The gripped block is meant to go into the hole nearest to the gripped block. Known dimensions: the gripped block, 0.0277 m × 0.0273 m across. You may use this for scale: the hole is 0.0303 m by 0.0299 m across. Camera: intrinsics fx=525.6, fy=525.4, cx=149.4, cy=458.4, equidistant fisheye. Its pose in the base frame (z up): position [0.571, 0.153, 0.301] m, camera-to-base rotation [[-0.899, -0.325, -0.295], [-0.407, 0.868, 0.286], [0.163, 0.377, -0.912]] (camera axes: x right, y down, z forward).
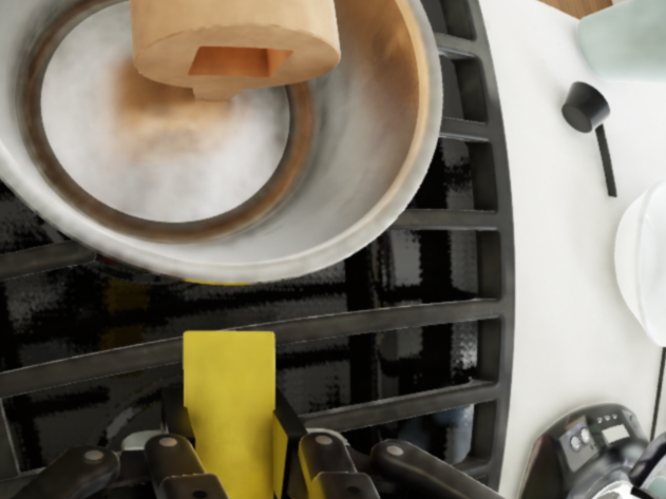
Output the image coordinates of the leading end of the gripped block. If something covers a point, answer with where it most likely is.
x=226, y=336

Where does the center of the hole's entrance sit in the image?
x=237, y=62

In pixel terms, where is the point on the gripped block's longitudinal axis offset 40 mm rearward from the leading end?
x=226, y=461

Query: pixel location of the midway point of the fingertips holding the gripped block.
x=219, y=414

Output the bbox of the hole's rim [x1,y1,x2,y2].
[187, 46, 294, 77]

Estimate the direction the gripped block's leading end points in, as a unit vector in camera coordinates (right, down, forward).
[-0.01, -0.99, -0.11]

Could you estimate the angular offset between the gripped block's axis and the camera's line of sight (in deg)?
83°

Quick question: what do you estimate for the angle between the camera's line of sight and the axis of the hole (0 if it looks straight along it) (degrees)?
70°

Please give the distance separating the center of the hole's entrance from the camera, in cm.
19.1 cm

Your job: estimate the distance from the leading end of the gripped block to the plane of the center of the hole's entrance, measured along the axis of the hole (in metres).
0.0937 m

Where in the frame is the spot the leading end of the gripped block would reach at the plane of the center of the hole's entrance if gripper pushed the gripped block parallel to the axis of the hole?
x=208, y=50

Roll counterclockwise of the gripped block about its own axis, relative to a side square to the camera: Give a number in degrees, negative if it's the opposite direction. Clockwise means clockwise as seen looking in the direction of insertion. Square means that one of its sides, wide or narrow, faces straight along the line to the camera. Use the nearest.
-4

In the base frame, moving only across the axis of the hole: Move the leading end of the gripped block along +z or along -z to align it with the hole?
-z

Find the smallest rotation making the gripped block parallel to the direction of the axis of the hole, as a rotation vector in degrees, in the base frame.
[-14, -8, 6]

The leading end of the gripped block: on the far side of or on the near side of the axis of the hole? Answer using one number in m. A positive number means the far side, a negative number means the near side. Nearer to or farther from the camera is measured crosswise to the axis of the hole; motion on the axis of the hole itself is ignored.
-0.0131

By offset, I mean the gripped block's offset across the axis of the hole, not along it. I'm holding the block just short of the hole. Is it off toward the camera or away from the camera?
It's off toward the camera.

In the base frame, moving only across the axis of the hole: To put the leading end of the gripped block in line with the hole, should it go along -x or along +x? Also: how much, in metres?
-x, 0.0110 m

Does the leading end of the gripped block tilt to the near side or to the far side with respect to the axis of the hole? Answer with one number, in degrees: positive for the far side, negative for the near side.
+17

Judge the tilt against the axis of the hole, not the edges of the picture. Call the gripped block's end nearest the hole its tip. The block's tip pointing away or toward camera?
away

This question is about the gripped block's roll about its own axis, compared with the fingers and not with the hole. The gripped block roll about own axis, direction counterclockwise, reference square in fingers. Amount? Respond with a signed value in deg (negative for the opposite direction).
+6

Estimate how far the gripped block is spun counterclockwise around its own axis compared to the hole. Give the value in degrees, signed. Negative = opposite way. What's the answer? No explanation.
+7

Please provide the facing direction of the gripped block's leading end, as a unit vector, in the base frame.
[0.36, -0.89, -0.28]
